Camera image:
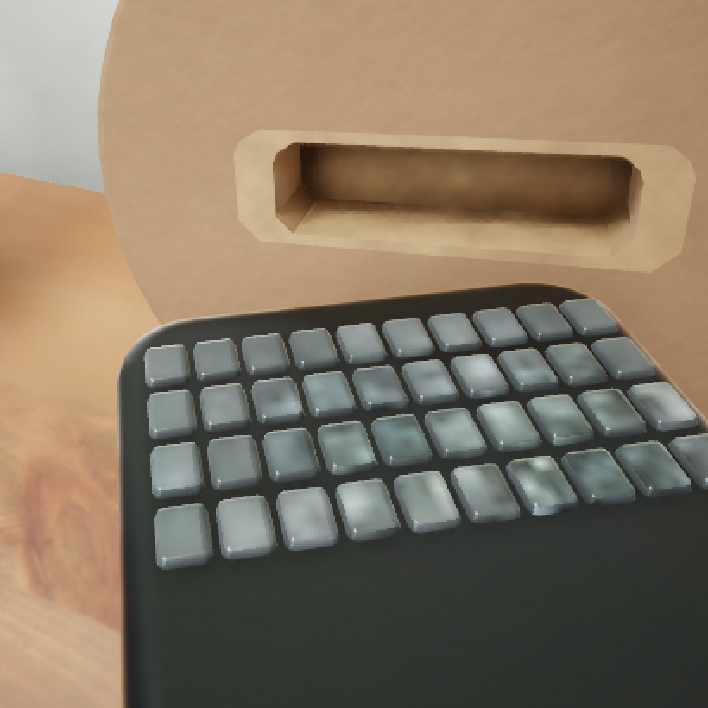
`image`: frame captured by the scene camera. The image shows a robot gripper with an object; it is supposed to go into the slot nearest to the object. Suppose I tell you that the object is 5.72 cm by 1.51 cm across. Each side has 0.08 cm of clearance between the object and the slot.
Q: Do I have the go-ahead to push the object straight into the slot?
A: Not yet. Swing the object's rear end 27° left, pivoting on its leading end. Twist it 2° counterclockwise, as seen from its rear end. Shift the object 5.0 mm right and 2.7 mm toward the camera. Then guide it straight in.
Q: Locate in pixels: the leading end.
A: [355, 334]
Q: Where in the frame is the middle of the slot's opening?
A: [445, 198]
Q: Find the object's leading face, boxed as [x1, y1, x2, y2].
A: [149, 272, 553, 397]
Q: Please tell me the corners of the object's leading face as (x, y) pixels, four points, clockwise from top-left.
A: [149, 315], [553, 272], [537, 351], [159, 397]
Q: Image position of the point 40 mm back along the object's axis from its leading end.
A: [471, 617]
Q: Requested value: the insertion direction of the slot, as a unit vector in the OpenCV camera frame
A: [0.29, -0.46, 0.84]
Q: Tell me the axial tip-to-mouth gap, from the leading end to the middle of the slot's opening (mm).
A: 43.8 mm
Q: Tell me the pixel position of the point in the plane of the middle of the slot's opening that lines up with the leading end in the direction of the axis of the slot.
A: [411, 202]
